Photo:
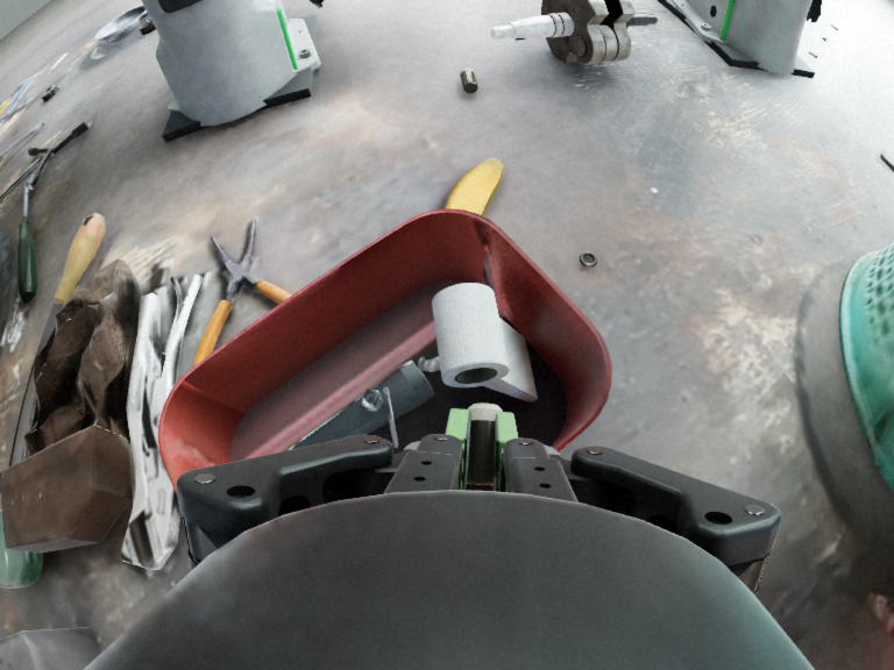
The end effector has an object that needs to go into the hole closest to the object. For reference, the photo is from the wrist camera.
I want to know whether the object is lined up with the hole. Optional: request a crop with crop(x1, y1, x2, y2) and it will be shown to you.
crop(390, 340, 570, 520)
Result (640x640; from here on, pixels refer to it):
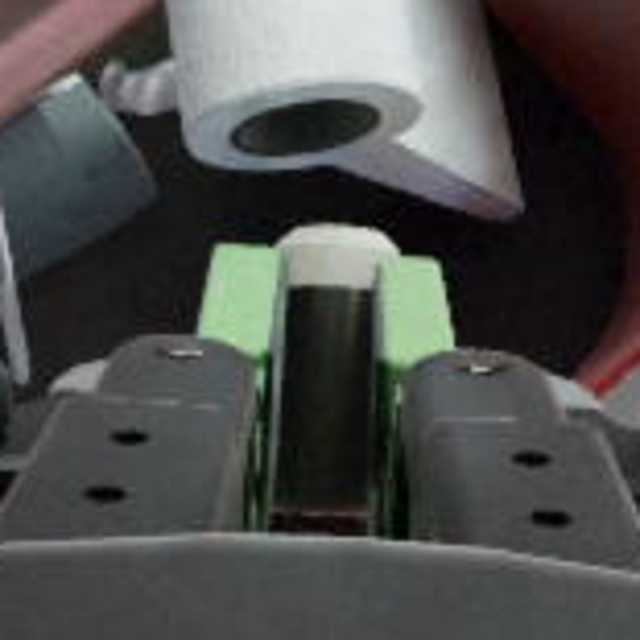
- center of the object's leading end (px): (338, 234)
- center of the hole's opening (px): (305, 129)
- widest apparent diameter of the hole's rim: 133 px
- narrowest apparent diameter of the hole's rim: 45 px
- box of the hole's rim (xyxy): [239, 103, 370, 152]
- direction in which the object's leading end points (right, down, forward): [0.07, -0.94, 0.33]
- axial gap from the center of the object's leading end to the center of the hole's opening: 13.1 mm
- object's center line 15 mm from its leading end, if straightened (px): (360, 370)
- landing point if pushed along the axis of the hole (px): (319, 121)
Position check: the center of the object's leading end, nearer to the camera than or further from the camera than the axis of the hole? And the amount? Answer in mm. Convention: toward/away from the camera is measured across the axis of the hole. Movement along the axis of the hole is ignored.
1.8 mm nearer
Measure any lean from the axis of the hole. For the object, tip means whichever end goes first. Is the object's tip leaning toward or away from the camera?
It's leaning toward the camera.
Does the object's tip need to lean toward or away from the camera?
It needs to lean away from the camera.
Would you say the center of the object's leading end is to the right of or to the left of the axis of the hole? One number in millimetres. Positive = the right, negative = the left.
1.7
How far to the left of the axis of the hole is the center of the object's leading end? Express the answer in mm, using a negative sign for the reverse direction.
-1.7
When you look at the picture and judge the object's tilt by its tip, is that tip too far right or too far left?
The tip is too far right.
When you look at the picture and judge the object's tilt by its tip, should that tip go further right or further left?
The tip should go further left.
